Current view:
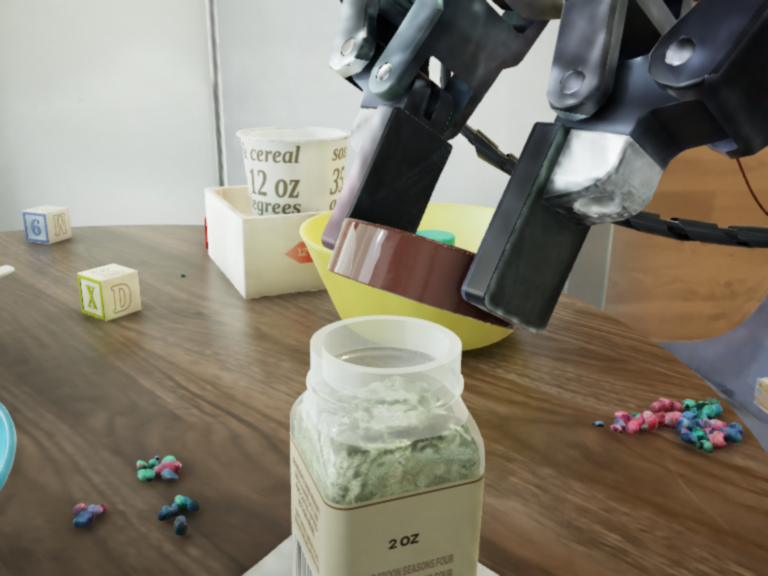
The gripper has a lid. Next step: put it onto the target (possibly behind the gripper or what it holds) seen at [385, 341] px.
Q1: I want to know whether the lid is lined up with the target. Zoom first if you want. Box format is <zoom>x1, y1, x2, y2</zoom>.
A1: <zoom>240, 130, 680, 570</zoom>
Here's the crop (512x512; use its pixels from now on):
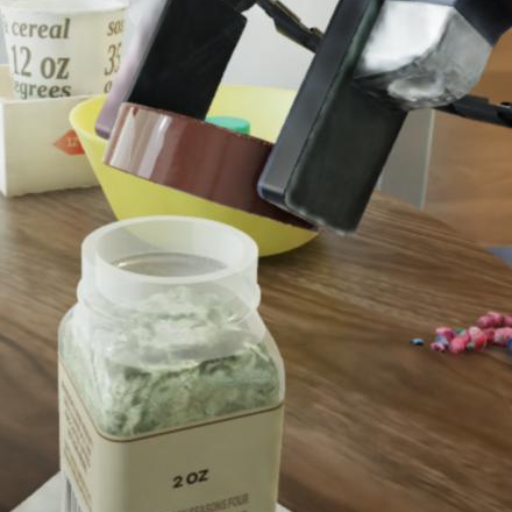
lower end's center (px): (211, 197)
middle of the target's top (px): (169, 246)
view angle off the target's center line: 68°
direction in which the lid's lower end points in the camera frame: [-0.31, 0.95, 0.03]
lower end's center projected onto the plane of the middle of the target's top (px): (208, 271)
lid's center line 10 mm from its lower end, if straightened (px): (213, 147)
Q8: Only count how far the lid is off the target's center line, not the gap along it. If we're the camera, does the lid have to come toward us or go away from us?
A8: away from us
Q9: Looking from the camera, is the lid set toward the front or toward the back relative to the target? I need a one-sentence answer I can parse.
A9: It is set toward the front.
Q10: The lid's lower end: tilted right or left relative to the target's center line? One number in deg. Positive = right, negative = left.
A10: -16
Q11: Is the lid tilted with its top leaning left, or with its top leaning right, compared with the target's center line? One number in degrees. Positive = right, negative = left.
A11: 16
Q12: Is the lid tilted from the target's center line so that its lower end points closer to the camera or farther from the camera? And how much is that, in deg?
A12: closer, 17°
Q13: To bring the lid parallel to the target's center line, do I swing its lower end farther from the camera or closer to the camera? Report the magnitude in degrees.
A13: farther, 17°
